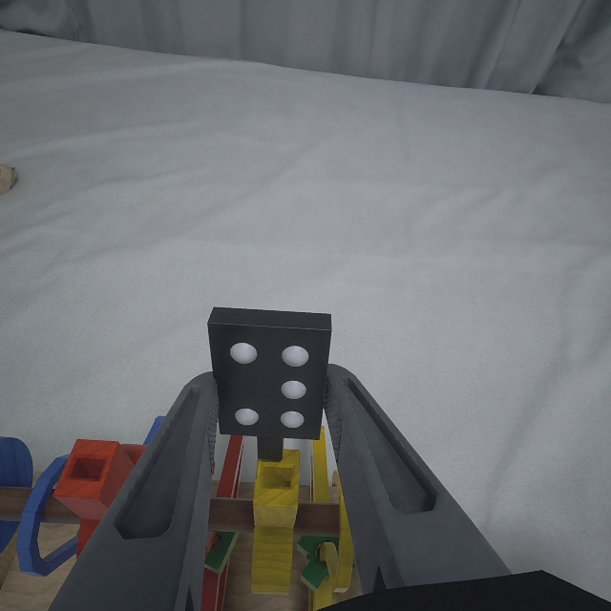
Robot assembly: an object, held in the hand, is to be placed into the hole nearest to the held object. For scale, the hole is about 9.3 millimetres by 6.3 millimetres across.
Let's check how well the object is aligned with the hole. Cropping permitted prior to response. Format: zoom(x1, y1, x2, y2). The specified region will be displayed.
zoom(200, 400, 330, 530)
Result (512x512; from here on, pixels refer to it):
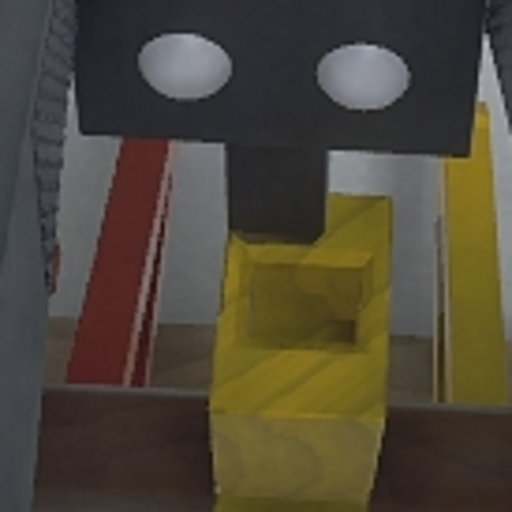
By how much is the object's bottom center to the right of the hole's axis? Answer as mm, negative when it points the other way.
-2.4
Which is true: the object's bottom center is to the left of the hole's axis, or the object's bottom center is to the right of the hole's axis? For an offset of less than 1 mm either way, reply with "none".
left
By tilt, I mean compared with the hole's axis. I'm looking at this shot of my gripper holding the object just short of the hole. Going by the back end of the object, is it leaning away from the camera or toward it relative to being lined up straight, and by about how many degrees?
Away from the camera, 14°
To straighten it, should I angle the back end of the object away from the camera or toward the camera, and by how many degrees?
Toward the camera, 14 degrees
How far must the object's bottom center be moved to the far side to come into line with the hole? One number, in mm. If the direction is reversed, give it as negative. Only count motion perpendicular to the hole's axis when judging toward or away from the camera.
-4.8
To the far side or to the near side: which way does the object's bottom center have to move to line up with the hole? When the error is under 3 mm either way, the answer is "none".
near side
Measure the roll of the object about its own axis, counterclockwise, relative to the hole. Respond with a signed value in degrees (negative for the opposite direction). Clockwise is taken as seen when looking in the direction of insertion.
-1
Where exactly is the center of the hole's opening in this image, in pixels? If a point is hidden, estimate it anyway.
(305, 298)
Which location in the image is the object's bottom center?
(279, 228)
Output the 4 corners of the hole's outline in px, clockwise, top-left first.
(248, 251), (368, 258), (364, 346), (240, 340)
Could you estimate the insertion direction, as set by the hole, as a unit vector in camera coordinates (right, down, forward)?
[-0.07, 0.66, 0.74]
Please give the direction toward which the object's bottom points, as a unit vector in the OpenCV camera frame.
[-0.05, 0.82, 0.57]
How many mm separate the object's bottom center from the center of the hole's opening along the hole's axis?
2.4 mm
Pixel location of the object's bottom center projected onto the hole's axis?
(306, 287)
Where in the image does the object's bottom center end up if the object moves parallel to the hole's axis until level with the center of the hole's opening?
(278, 239)
